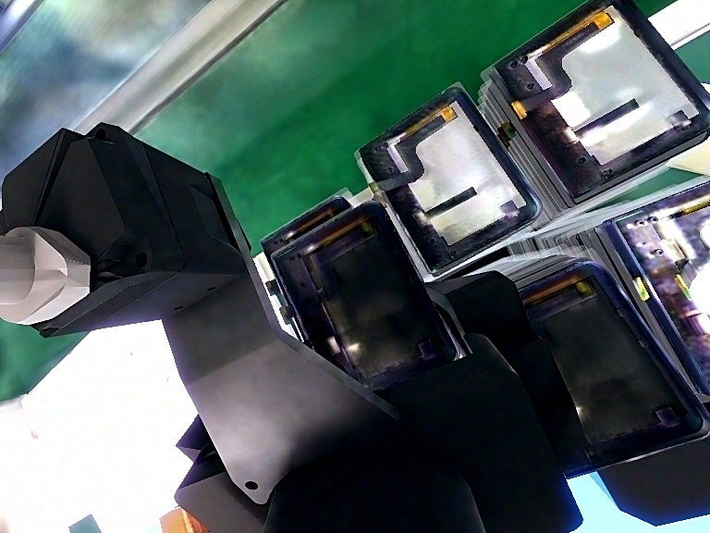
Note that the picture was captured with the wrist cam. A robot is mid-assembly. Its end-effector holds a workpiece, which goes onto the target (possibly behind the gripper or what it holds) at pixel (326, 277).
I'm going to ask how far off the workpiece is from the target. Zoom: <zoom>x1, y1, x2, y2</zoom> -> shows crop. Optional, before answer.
<zoom>180, 100, 600, 520</zoom>
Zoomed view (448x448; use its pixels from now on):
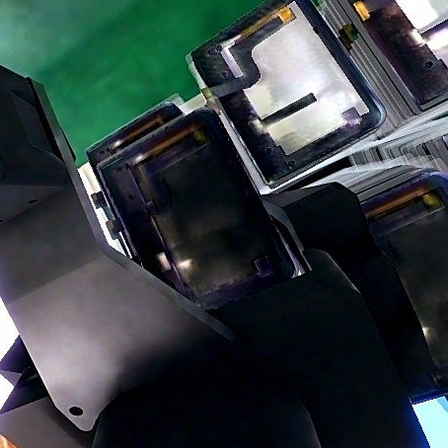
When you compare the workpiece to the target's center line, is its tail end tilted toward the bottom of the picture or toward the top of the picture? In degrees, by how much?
0°
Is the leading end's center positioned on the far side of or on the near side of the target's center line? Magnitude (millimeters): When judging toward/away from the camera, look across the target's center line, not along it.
near side, 32.1 mm
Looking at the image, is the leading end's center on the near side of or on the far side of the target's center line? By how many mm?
near side, 32.1 mm
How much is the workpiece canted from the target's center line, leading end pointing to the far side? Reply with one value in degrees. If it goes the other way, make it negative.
1
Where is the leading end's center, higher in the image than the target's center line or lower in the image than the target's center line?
lower
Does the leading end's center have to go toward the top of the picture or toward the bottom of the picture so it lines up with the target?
up
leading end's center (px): (193, 216)
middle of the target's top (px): (156, 189)
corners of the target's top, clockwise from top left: (83, 151), (172, 96), (243, 235), (140, 281)
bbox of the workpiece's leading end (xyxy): [95, 94, 315, 336]
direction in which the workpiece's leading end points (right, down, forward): [0.24, 0.03, 0.97]
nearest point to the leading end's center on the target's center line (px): (142, 189)
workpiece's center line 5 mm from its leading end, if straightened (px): (191, 217)
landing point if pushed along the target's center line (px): (200, 212)
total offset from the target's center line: 40.3 mm
